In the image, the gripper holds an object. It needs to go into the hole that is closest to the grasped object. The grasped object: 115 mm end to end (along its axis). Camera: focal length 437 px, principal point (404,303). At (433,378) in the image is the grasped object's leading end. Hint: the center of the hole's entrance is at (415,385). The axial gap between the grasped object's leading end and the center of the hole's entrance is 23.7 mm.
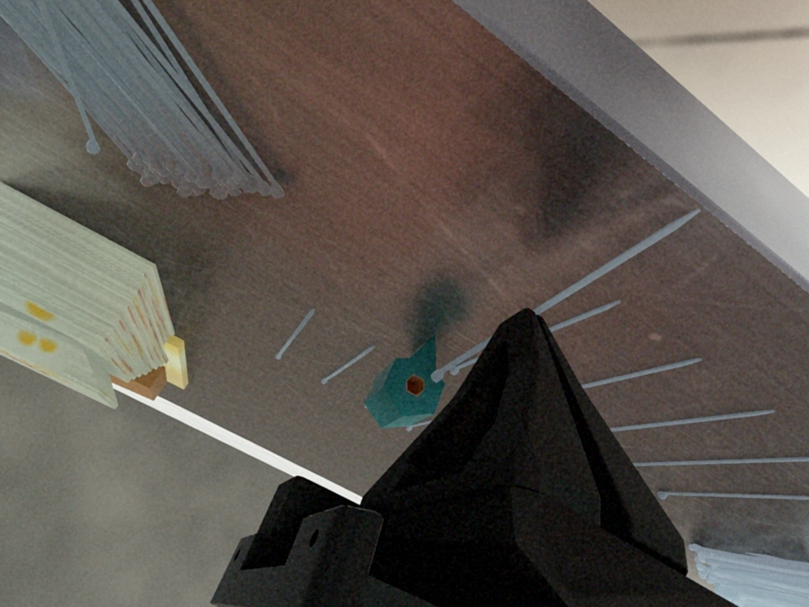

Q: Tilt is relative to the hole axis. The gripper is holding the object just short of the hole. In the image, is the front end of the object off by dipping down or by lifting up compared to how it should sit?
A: down
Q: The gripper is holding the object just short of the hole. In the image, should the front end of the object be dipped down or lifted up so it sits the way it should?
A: up
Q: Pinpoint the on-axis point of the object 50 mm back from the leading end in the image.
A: (514,327)
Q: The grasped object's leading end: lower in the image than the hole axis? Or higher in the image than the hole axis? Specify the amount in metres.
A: Lower, 0.0027 m
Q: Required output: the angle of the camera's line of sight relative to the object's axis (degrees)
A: 42 degrees
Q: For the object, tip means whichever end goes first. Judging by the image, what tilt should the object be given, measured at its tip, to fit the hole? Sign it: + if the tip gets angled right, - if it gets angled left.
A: 13°
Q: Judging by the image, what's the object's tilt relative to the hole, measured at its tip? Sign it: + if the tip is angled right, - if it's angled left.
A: -13°
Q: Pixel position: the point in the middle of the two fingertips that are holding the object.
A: (521,319)
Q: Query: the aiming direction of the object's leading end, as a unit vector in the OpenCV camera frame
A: [-0.52, 0.48, 0.71]
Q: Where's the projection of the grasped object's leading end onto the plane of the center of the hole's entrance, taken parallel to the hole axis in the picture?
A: (414,390)
